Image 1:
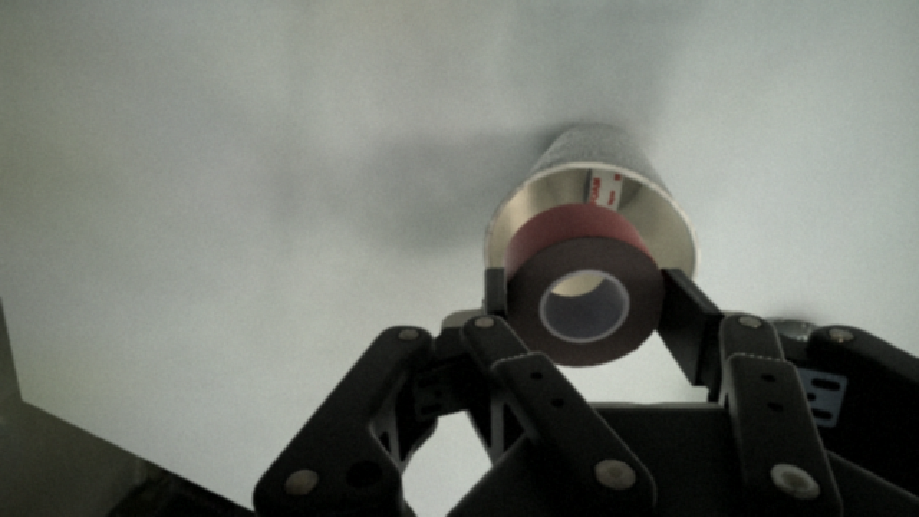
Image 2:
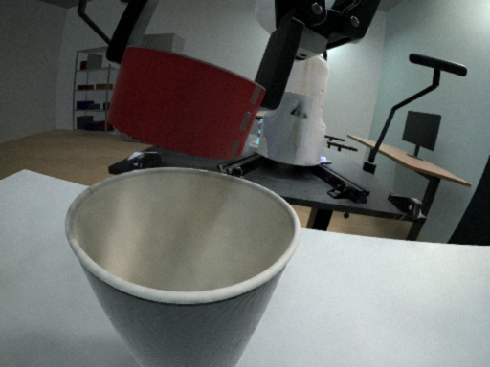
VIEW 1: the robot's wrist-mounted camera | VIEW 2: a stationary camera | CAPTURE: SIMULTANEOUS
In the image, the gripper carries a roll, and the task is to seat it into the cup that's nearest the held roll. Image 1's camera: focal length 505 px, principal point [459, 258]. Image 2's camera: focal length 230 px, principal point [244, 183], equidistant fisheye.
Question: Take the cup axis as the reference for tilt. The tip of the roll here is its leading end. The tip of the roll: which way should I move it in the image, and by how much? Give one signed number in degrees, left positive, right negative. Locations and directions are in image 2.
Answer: -12°
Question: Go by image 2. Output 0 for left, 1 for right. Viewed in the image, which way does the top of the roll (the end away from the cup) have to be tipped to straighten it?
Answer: 0
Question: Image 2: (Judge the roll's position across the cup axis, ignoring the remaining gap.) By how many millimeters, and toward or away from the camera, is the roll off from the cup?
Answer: 10.3 mm away from the camera.
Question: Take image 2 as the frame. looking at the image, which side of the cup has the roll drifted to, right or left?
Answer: left
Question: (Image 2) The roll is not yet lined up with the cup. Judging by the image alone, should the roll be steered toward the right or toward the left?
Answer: Toward the right
